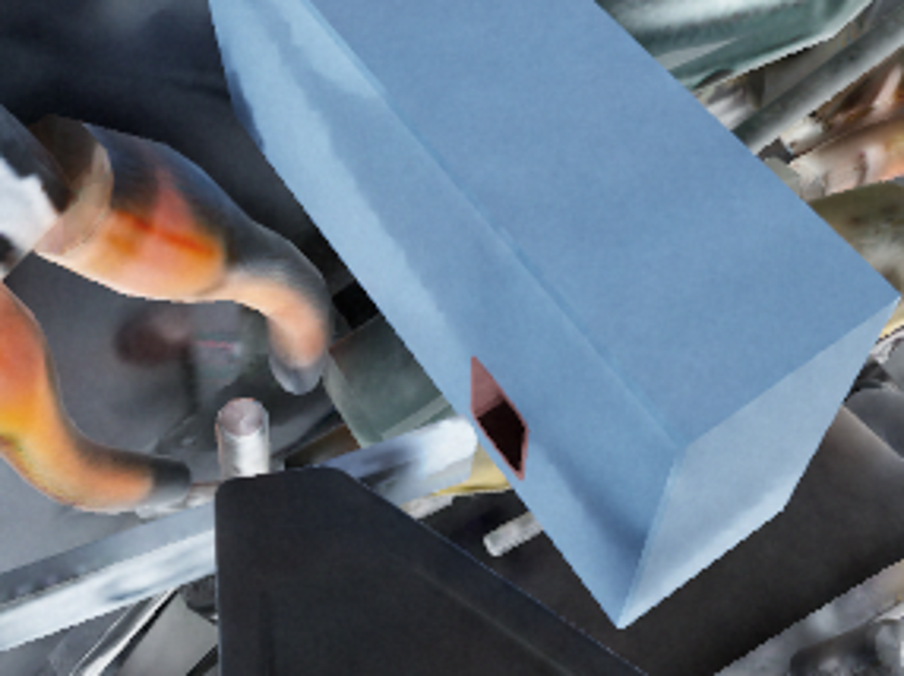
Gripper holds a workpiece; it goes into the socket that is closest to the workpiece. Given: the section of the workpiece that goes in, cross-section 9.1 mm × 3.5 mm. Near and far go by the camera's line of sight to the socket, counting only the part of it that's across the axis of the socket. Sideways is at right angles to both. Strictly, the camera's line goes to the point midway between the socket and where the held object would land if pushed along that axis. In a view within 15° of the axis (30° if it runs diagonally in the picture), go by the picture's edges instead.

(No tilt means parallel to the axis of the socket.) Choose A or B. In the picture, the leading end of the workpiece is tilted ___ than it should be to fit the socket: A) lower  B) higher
A
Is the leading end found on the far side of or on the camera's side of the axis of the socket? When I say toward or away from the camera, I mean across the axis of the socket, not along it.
Camera's side
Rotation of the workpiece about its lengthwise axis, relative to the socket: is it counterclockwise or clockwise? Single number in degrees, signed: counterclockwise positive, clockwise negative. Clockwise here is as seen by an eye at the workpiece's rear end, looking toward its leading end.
+5
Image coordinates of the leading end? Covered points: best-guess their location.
(465, 447)
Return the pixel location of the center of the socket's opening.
(497, 419)
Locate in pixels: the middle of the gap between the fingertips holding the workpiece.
(285, 500)
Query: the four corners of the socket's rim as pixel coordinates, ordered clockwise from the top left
(474, 359), (525, 424), (519, 477), (473, 416)
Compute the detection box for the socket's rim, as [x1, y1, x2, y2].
[473, 359, 525, 477]
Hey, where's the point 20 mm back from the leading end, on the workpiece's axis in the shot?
(287, 510)
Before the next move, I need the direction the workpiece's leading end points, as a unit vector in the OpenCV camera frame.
[0.91, -0.24, 0.33]
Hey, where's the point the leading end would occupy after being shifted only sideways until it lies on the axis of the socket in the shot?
(449, 451)
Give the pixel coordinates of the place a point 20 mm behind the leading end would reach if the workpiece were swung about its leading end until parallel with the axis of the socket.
(304, 553)
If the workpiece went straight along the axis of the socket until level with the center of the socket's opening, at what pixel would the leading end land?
(516, 413)
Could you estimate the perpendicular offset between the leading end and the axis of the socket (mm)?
7.9
